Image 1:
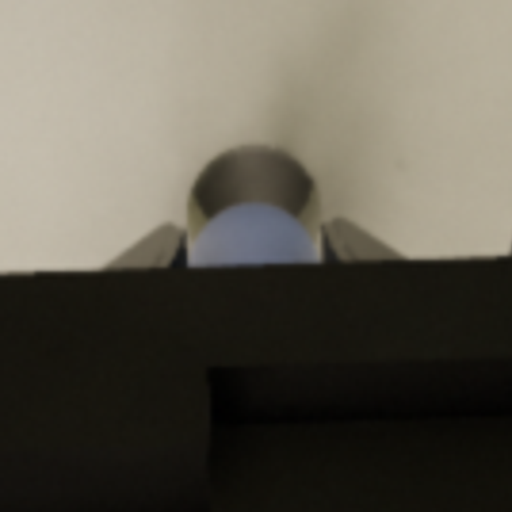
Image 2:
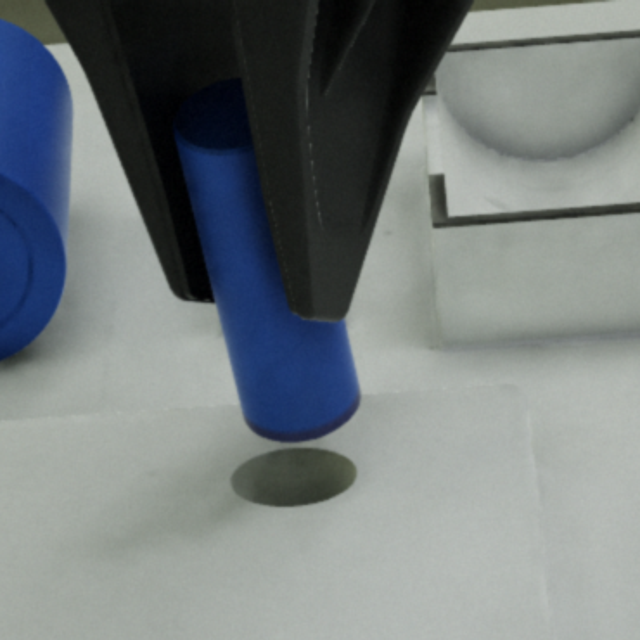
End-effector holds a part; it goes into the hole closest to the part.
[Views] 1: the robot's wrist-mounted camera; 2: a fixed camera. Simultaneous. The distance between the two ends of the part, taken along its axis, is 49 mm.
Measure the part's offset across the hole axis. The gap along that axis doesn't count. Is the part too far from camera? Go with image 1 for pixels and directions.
Yes
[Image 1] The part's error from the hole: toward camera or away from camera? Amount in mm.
Away from camera, 4 mm.
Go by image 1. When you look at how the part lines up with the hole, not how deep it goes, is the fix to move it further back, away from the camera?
No
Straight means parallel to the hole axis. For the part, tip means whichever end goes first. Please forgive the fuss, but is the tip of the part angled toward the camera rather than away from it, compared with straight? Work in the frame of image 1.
No
